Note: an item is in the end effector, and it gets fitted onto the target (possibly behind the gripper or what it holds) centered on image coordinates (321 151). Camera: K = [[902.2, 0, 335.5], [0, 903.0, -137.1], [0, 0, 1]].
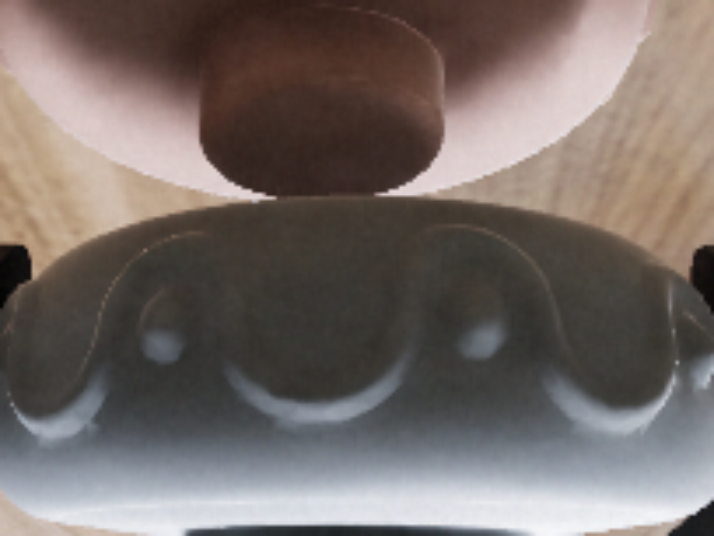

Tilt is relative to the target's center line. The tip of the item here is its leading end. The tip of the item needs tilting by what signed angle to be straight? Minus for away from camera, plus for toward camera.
-7.1°

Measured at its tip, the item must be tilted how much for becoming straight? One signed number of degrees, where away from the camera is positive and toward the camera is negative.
+7.1°

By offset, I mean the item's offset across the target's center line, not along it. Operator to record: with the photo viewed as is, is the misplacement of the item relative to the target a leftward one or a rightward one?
Rightward

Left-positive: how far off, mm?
-3.1 mm

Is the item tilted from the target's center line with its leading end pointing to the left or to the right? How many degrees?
right, 0.8 deg

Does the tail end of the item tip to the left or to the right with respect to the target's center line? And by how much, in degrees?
left, 0.8 deg

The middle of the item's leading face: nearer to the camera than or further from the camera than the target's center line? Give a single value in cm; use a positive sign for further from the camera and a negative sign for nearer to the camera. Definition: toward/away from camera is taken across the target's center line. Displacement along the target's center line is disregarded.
-0.20
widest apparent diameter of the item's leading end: 625 px
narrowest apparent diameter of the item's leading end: 168 px
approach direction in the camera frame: [-0.01, -0.70, 0.72]
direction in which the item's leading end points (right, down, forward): [0.00, -0.78, 0.63]
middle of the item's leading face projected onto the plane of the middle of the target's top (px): (351, 141)
